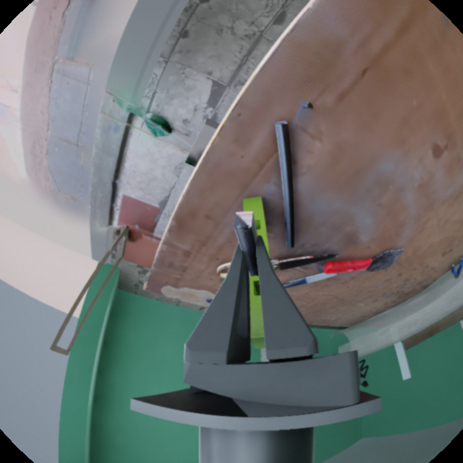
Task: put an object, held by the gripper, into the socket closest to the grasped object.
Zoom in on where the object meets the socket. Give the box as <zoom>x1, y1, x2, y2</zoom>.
<zoom>190, 220, 290, 320</zoom>
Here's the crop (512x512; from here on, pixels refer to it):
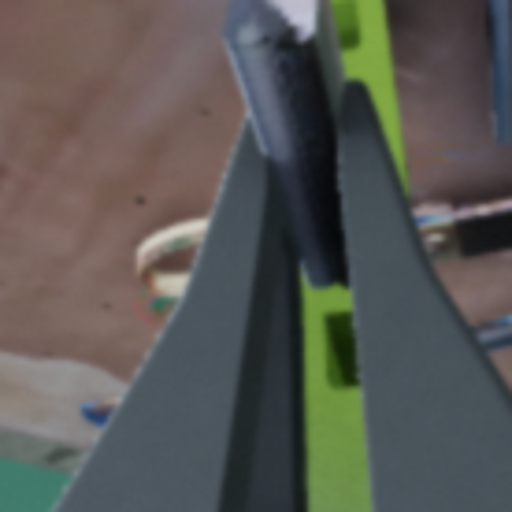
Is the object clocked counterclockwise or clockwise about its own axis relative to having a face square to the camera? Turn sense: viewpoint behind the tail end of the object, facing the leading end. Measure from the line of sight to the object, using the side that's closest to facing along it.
Clockwise
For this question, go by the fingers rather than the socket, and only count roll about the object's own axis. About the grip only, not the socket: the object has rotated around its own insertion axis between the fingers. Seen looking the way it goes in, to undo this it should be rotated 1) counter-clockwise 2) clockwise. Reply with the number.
1
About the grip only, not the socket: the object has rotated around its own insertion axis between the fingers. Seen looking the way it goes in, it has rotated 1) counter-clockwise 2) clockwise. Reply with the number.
2
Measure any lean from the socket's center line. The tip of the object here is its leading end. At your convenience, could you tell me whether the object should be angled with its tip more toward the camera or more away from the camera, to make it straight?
Toward
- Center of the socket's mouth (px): (358, 347)
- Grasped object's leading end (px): (339, 253)
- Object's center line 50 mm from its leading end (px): (284, 32)
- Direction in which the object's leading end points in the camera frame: [0.21, 0.62, 0.76]
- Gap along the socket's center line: 31.8 mm
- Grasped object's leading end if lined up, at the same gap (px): (335, 253)
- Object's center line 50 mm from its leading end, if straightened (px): (282, 18)
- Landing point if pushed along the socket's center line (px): (362, 347)
